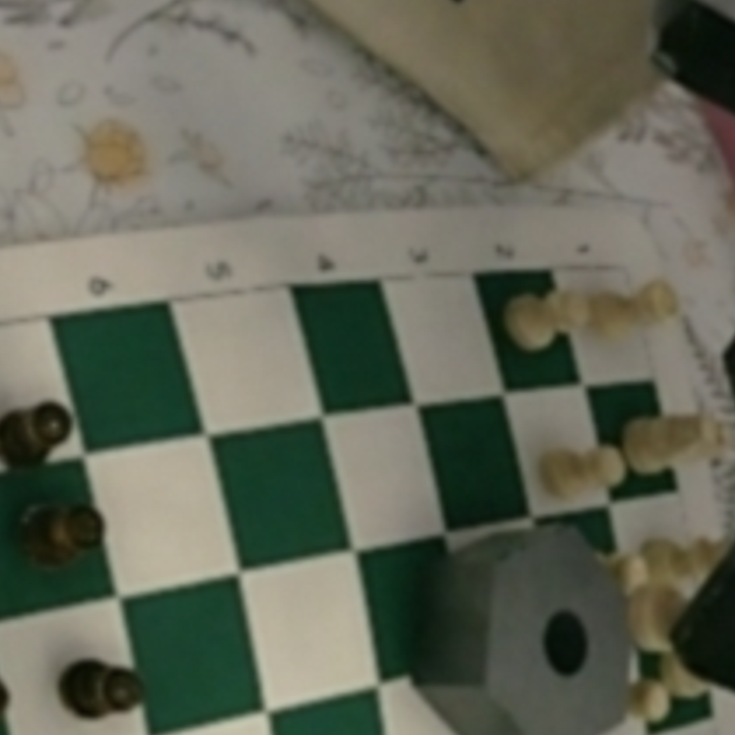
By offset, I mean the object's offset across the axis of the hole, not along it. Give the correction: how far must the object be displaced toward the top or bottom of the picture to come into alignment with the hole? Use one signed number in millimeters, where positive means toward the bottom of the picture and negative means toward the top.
+6.7 mm
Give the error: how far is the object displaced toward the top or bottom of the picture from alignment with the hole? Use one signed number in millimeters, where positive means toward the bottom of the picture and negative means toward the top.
-6.7 mm
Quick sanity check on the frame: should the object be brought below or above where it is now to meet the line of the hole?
Below
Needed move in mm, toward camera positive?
3.7 mm
